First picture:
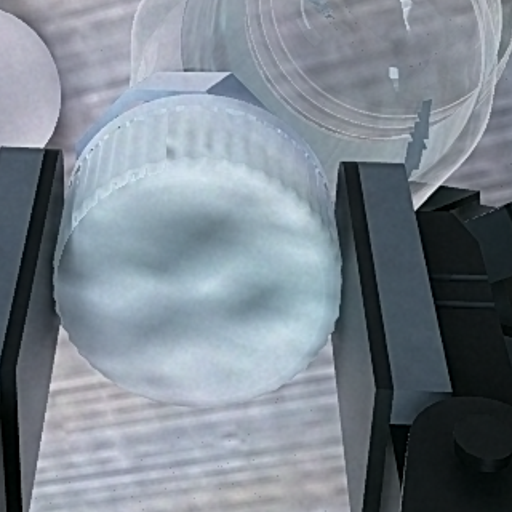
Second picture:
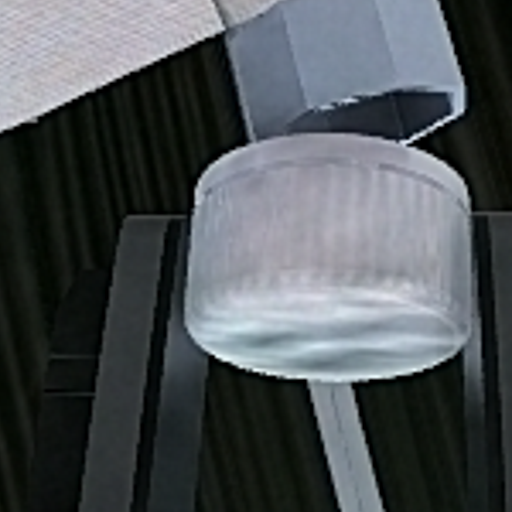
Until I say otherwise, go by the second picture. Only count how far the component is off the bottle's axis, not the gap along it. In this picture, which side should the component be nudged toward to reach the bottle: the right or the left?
It should be nudged toward the right.
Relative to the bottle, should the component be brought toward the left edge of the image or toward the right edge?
It should be brought toward the right edge.
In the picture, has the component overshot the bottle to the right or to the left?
It has overshot to the left.
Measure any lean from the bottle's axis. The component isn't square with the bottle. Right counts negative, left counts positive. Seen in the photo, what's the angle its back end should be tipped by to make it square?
-14°
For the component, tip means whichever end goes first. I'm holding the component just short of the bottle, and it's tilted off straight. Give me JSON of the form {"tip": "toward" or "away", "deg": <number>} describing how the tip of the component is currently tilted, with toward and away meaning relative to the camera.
{"tip": "away", "deg": 16}
